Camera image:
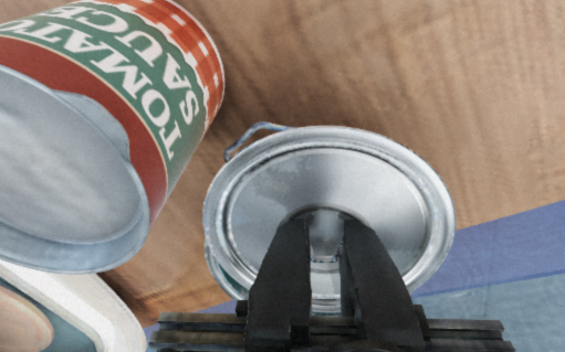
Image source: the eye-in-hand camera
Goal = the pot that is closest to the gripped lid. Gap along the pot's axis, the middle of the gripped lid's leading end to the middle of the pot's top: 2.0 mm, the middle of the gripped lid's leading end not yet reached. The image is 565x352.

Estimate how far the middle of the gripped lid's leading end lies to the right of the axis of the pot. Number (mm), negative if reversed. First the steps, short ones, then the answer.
Leading end at [324, 234], pot at [313, 266]
Gap along the axis ≈ 2.0 mm
Pushed straight on, it lands at [324, 230]
Its miss has a component of 10.5 px to the right
Scale that way ≈ 2.29 px/mm
Offset = 10.5 / 2.29 = 4.6 mm
Answer: 4.6
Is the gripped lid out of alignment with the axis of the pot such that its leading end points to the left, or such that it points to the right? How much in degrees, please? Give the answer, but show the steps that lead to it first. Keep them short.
Leading end at [324, 234]
10 mm back along its center line: [324, 251]
If it were straight, that would be at [324, 252]
The difference has a component of 0.3 px to the left
At about 2.57 px/mm, that's 0.3 / 2.57 = 0.1 mm
Its back end leans asin(0.1 / 10) = 1° that way, so its leading end points to the right
Answer: Right, 1 deg
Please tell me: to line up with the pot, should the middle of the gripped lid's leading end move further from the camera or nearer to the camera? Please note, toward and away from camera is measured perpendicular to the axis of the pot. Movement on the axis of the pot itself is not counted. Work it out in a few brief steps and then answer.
Leading end at [324, 234], pot at [313, 266]
Gap along the axis ≈ 2.0 mm
Pushed straight on, it lands at [324, 230]
Its miss has a component of 35.7 px nearer to the camera
Scale that way ≈ 1.59 px/mm
Offset = 35.7 / 1.59 = 22.5 mm
Answer: Further
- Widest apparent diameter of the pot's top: 225 px
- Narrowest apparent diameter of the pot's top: 153 px
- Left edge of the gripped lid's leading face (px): [206, 229]
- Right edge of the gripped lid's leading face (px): [449, 239]
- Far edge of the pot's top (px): [312, 328]
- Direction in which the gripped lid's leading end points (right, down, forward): [0.09, -0.59, 0.80]
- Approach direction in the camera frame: [0.08, -0.60, 0.80]
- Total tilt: 1 deg
